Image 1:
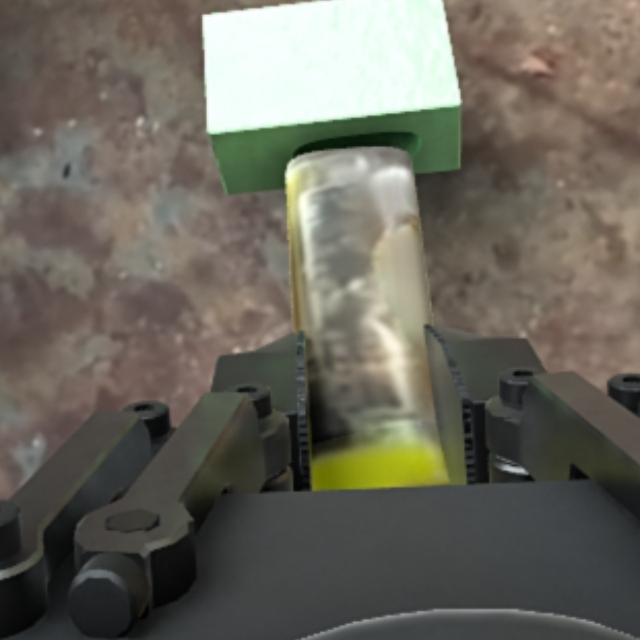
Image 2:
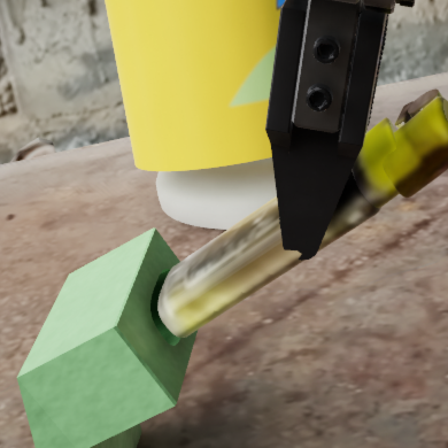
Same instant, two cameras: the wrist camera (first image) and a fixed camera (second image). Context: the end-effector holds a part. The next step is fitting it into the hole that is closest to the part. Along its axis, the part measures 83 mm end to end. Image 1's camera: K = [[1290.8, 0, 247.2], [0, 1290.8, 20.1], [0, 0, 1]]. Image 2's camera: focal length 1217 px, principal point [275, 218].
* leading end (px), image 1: [347, 163]
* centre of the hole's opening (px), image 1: [356, 152]
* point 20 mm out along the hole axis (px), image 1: [367, 244]
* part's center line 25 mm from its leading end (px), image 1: [358, 273]
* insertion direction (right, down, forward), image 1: [-0.06, -0.79, 0.61]
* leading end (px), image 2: [175, 303]
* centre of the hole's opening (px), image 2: [170, 305]
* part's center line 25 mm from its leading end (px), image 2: [254, 250]
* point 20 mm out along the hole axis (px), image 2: [237, 270]
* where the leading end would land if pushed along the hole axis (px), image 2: [167, 308]
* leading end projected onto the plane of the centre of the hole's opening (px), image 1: [345, 151]
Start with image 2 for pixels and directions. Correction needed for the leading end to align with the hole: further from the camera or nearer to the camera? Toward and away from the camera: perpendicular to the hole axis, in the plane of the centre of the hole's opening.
further
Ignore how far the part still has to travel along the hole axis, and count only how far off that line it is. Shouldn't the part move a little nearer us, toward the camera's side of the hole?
No
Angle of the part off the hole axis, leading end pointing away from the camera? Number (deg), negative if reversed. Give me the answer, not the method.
3
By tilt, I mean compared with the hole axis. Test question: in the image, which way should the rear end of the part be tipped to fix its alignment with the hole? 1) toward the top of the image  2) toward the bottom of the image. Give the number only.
2
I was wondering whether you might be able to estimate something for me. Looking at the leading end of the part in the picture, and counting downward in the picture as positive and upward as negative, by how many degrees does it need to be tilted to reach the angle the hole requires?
-6°
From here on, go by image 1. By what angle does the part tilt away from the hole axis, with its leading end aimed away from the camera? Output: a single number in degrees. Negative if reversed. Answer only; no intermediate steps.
7
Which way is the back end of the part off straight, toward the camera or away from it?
Toward the camera, by 7°.
